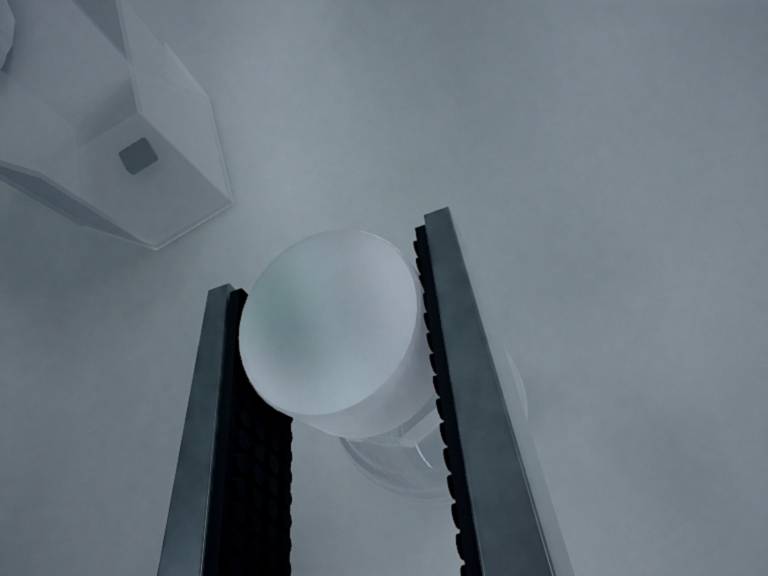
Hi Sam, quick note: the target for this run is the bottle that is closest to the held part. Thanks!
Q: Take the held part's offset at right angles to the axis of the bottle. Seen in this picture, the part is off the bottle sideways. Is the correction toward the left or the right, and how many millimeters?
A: Toward the right, 1.8 mm
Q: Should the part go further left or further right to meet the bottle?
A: right
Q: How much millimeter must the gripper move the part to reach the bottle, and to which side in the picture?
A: 1.8 mm to the right
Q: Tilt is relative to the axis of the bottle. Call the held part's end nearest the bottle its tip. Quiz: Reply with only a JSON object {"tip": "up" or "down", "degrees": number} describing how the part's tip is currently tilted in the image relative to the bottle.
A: {"tip": "down", "degrees": 9}
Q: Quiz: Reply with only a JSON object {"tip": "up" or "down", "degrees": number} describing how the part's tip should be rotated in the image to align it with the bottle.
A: {"tip": "up", "degrees": 9}
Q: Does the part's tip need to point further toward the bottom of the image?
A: No
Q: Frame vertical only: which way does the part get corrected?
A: Toward the bottom
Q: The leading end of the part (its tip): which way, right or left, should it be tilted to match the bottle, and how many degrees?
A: Left, 11°
